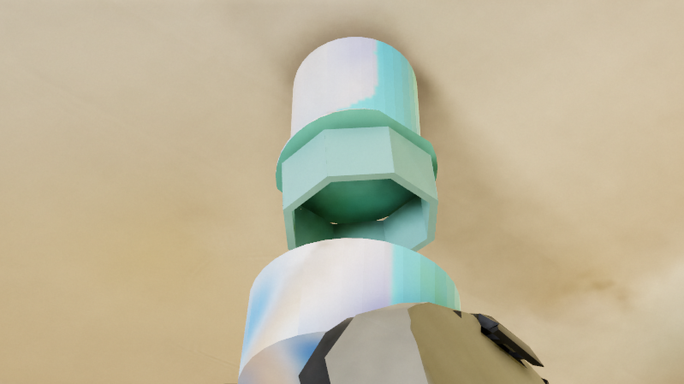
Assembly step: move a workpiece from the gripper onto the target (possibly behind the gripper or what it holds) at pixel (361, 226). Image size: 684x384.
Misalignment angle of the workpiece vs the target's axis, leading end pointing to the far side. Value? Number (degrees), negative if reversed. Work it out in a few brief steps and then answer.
Leading end at (353, 309)
10 mm back along its center line: (351, 373)
If it were straight, that would be at (357, 372)
The difference has a component of 1.1 px to the far side
At about 3.78 px/mm, that's 1.1 / 3.78 = 0.3 mm
Its back end leans asin(0.3 / 10) = 2° that way, so its leading end points to the near side
Final answer: -2
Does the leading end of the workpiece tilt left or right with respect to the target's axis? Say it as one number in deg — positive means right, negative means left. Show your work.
Leading end at (353, 309)
10 mm back along its center line: (351, 373)
If it were straight, that would be at (357, 372)
The difference has a component of 6.9 px left
At about 7.59 px/mm, that's 6.9 / 7.59 = 0.9 mm
Its back end leans asin(0.9 / 10) = 5° that way, so its leading end points right
Final answer: 5
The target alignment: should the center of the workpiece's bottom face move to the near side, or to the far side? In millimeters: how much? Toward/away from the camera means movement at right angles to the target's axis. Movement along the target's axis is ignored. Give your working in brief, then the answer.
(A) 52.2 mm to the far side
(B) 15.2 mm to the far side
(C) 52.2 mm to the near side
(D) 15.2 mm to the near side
Leading end at (353, 309), target at (361, 226)
Gap along the axis ≈ 27.4 mm
Pushed straight on, it lands at (343, 166)
Its miss has a component of 60.5 px to the near side
Scale that way ≈ 3.99 px/mm
Offset = 60.5 / 3.99 = 15.2 mm
Final answer: B
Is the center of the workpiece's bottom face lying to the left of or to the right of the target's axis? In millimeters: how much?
2.2 mm left
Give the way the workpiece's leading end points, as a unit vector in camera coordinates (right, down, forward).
[-0.01, -0.81, 0.59]
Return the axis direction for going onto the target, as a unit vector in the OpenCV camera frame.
[-0.10, -0.78, 0.61]
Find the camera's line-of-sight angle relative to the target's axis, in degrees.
51
